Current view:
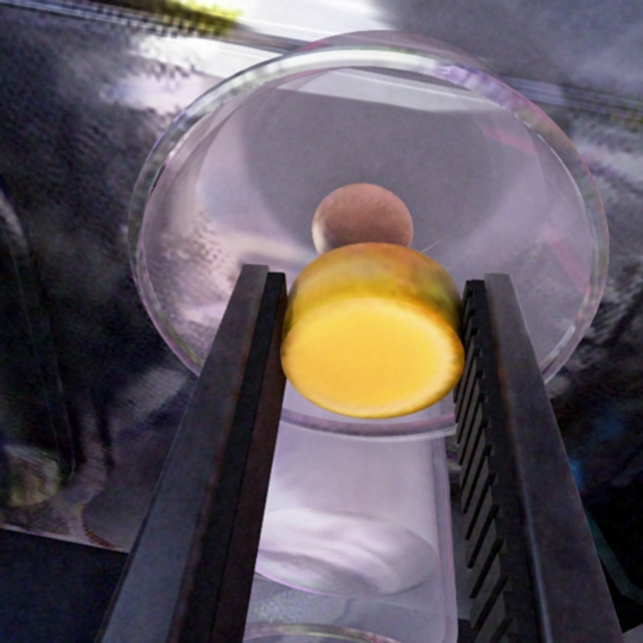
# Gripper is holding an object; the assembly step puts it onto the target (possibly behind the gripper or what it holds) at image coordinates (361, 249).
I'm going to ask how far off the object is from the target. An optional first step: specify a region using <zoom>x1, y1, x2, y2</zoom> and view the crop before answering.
<zoom>150, 100, 530, 480</zoom>
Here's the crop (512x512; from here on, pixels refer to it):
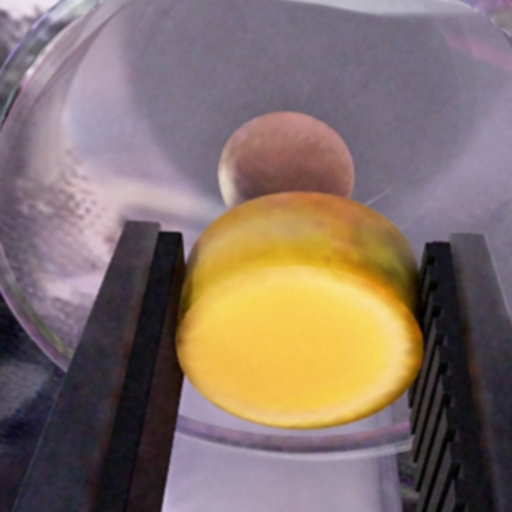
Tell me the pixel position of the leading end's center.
(300, 280)
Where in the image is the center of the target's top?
(284, 201)
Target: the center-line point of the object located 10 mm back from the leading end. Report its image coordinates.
(296, 332)
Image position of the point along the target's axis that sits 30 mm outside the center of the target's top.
(271, 321)
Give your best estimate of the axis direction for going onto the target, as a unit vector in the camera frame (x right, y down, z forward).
[0.11, -0.67, 0.74]
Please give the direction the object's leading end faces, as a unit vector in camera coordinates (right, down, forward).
[0.11, -0.69, 0.72]
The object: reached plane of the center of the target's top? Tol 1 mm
No
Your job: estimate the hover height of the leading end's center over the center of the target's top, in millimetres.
29.2
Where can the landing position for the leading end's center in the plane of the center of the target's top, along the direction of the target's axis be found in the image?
(309, 165)
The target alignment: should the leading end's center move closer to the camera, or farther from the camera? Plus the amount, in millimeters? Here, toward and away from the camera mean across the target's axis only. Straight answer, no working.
7.6 mm farther
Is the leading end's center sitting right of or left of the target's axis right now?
Right
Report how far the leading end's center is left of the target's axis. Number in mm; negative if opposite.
-3.6
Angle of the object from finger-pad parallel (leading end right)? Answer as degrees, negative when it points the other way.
1
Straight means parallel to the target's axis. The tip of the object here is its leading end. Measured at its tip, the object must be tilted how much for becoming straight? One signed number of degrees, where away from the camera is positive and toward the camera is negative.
+2°
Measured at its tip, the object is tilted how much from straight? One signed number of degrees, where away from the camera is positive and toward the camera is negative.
-2°
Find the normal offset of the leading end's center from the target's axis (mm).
8.4
